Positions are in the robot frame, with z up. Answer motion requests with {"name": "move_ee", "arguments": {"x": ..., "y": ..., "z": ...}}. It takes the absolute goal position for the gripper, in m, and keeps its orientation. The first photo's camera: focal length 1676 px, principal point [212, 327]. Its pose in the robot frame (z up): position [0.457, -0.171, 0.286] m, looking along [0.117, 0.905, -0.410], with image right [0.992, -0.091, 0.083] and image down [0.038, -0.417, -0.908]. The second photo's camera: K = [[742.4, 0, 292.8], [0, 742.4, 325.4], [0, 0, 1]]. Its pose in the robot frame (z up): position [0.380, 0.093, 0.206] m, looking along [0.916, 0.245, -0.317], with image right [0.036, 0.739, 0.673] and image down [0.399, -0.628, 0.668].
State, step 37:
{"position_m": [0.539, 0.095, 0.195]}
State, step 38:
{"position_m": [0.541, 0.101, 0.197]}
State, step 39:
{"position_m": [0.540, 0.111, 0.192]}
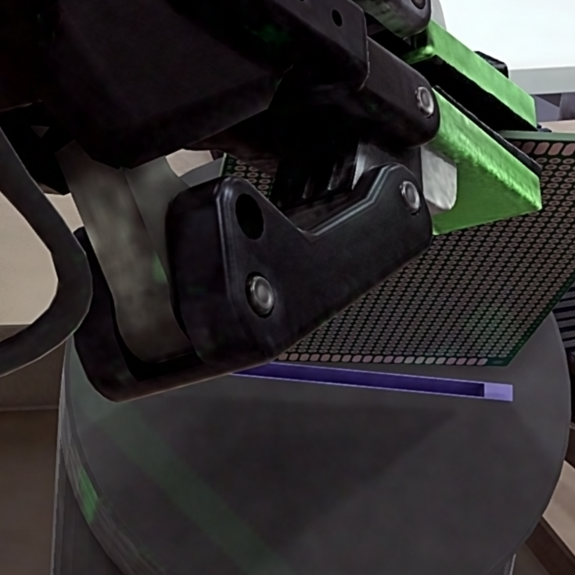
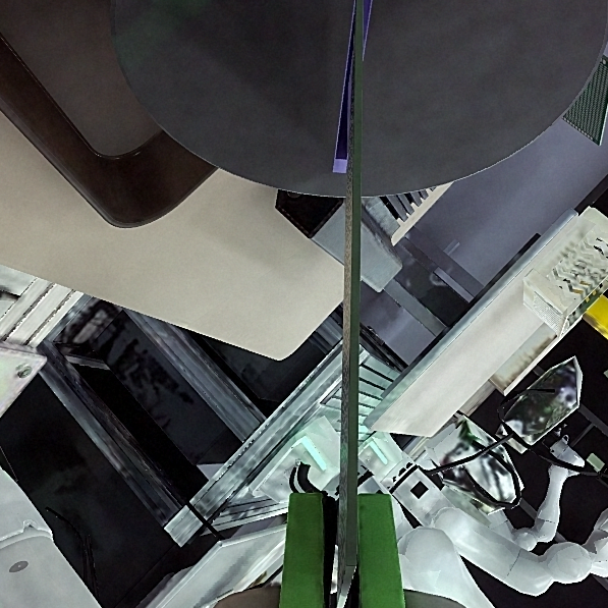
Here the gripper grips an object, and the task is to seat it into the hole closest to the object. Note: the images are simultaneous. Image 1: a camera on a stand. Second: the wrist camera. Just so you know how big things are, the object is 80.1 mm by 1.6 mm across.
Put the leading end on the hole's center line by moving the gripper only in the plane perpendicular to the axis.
{"name": "move_ee", "arguments": {"x": 0.537, "y": 0.111, "z": 0.192}}
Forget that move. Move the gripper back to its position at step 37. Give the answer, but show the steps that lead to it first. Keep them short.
Now at [0.540, 0.111, 0.192]
Move by [-0.001, -0.016, 0.003]
x: 0.540 - 0.001 = 0.539
y: 0.111 - 0.016 = 0.095
z: 0.192 + 0.003 = 0.195
=> {"name": "move_ee", "arguments": {"x": 0.539, "y": 0.095, "z": 0.195}}
